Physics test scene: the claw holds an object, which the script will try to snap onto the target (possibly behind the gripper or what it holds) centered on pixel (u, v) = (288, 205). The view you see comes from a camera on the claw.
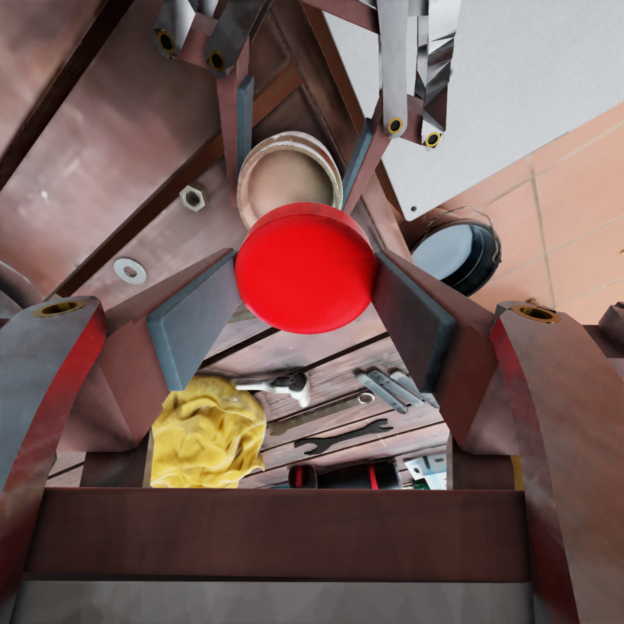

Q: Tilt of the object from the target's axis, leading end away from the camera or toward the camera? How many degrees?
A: Toward, 4°
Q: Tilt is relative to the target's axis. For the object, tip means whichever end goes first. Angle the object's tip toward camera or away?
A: away
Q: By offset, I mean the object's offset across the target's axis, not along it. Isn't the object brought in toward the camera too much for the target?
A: No
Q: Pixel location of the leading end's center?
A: [307, 269]
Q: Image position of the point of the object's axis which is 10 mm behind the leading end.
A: [306, 282]
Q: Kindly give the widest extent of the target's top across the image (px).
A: 110 px
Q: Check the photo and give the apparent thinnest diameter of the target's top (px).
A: 100 px
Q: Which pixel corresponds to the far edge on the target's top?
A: [283, 253]
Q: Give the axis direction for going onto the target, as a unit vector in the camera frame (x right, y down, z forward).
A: [0.00, -0.62, 0.79]
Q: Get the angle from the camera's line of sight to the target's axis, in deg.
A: 16°
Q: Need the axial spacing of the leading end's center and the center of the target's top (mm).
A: 35 mm
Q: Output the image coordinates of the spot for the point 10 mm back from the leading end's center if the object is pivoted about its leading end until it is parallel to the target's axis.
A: [306, 281]
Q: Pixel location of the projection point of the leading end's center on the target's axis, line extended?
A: [281, 230]
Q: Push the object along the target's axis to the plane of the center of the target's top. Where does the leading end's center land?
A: [308, 238]
